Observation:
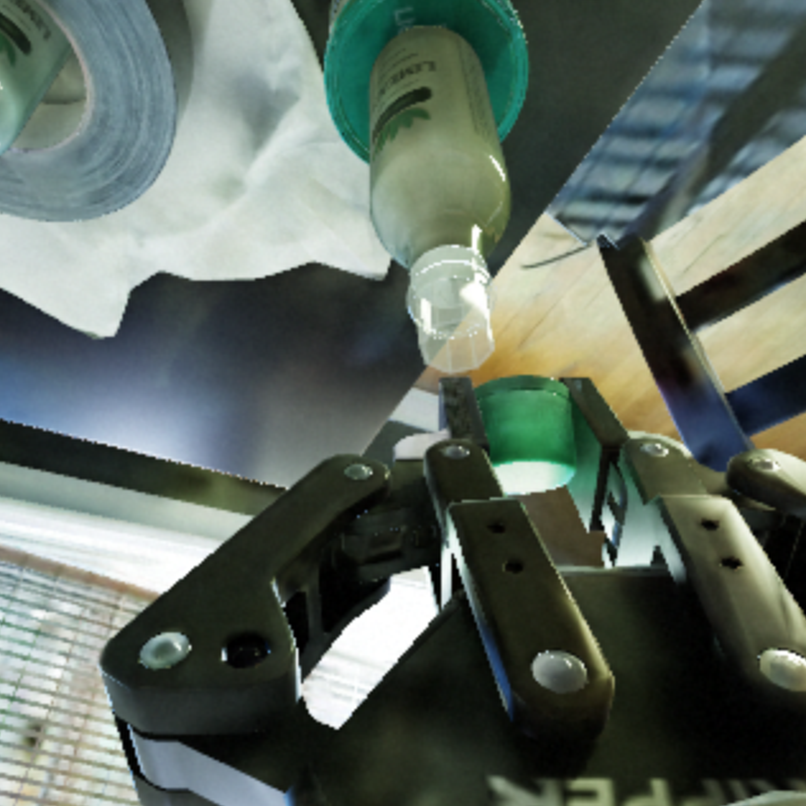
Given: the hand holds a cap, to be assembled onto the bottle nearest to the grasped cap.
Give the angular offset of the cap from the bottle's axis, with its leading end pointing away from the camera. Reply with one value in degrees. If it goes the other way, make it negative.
-15

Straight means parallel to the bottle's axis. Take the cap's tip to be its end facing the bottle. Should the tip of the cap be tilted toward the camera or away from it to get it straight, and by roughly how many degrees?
Away from the camera, 15°

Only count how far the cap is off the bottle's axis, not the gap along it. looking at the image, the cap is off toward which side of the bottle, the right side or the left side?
the right side

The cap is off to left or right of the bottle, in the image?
Right

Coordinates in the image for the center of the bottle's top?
(457, 346)

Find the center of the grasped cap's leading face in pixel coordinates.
(516, 398)

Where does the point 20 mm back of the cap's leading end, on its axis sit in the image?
(523, 475)

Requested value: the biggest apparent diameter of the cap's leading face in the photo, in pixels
104 px

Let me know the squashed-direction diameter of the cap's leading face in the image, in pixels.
45 px

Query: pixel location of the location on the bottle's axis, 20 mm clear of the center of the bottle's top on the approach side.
(463, 401)

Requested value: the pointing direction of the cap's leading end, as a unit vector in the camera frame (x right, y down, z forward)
[-0.01, -0.92, 0.39]

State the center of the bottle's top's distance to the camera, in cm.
18.3 cm

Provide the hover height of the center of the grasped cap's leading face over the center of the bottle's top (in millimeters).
22.7 mm

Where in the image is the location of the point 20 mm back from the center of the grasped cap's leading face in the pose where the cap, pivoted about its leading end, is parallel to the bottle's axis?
(528, 464)

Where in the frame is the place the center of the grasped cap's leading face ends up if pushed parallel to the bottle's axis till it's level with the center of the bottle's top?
(504, 335)
